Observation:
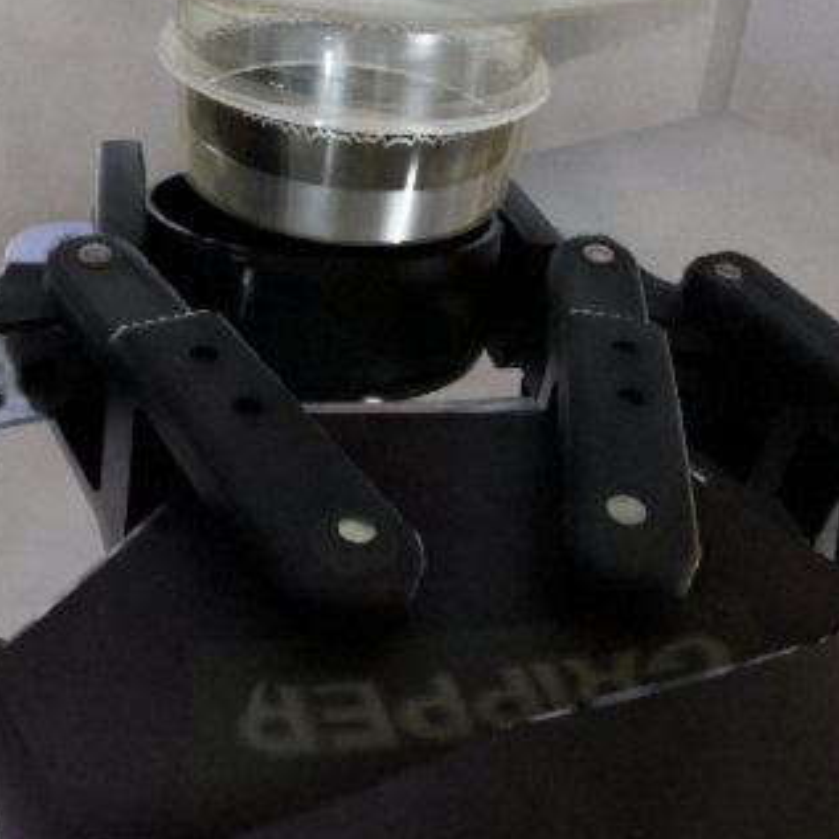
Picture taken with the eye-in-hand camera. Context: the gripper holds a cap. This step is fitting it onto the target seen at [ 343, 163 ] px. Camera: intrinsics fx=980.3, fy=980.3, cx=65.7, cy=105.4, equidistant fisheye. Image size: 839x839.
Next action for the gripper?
Tilt the cap's tail end 2° left and 11° to the far side, pivoting on its leading end. Move the cap 2 mm right. Then slide it straight on.
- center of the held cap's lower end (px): (322, 202)
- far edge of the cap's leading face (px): (329, 160)
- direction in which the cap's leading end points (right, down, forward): [0.02, -0.98, -0.19]
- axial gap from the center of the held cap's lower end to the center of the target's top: 7 mm
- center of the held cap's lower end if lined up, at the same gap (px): (338, 204)
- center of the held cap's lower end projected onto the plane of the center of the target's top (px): (326, 161)
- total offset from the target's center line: 2 mm
